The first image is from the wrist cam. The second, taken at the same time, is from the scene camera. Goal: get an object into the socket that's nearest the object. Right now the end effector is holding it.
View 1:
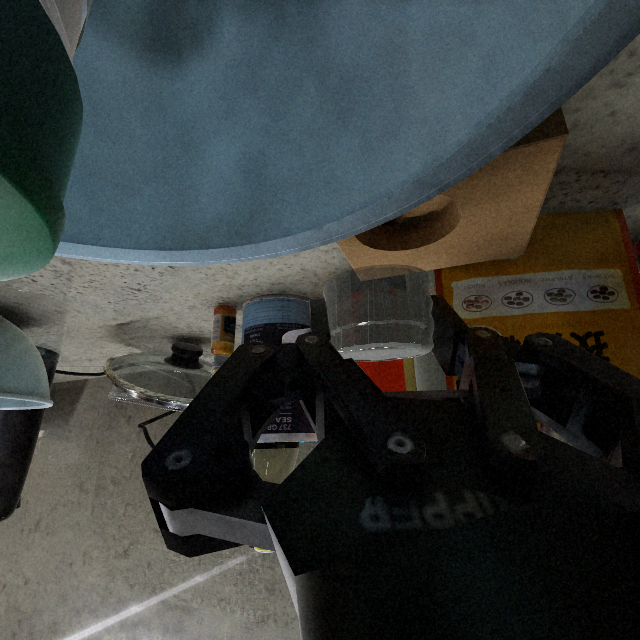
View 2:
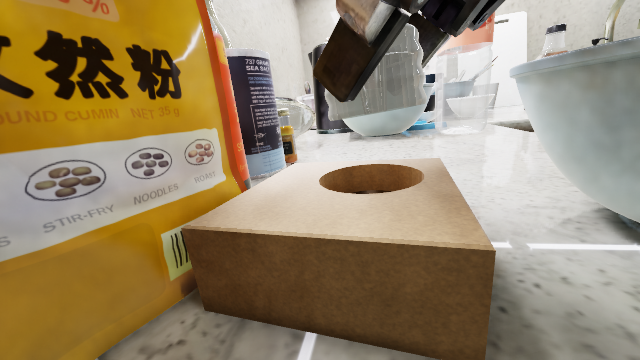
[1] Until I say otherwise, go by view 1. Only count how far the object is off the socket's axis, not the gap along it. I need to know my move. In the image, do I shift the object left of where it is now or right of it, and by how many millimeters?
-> Right of it, 17 mm
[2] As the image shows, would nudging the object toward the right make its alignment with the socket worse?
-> No
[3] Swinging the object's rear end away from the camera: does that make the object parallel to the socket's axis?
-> No
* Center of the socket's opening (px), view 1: [405, 225]
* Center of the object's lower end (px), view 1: [375, 283]
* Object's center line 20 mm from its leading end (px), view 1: [378, 324]
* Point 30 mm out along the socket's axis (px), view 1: [411, 281]
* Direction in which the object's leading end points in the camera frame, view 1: [-0.03, -0.97, 0.23]
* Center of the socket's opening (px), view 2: [369, 176]
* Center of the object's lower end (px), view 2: [375, 113]
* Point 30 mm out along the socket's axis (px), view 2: [366, 113]
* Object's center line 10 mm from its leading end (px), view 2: [373, 93]
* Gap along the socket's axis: 29 mm
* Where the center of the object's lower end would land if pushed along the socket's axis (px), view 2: [377, 167]
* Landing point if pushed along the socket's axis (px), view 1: [371, 229]
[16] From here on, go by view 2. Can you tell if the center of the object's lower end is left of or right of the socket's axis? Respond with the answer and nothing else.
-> Right
